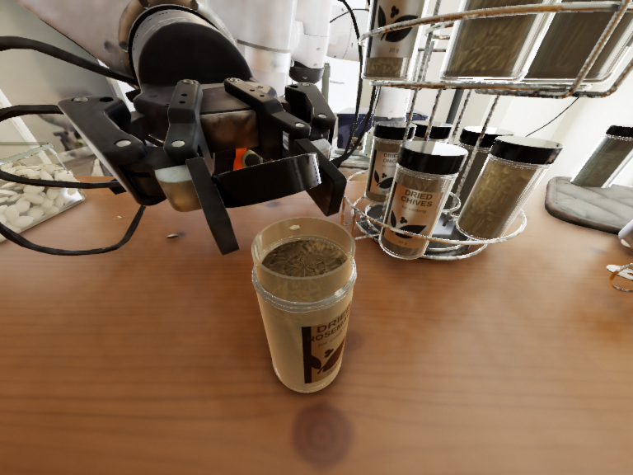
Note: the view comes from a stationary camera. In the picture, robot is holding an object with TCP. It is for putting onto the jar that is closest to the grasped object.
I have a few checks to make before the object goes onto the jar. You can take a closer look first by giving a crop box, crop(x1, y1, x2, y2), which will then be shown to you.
crop(170, 110, 390, 330)
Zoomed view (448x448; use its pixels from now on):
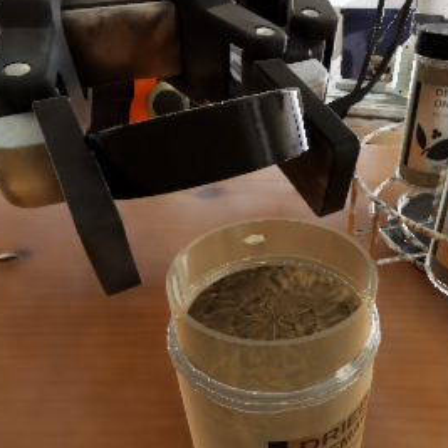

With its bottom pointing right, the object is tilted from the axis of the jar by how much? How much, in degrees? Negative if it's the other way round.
11

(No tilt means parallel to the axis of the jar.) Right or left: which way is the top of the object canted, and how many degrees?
Left, 11 degrees

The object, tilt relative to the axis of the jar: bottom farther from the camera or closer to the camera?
Closer

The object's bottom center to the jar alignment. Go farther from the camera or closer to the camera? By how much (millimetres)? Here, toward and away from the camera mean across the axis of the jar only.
Closer, 23.5 mm

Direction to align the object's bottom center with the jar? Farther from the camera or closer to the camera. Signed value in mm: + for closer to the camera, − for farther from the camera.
23.5

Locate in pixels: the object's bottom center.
(210,169)

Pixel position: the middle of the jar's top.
(273,269)

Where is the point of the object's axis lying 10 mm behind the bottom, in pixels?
(197,122)

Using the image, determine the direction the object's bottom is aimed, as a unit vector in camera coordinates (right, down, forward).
[0.21, 0.91, 0.35]

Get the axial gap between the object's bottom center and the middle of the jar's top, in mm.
11.2 mm

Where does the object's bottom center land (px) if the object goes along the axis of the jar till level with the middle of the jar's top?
(216,213)
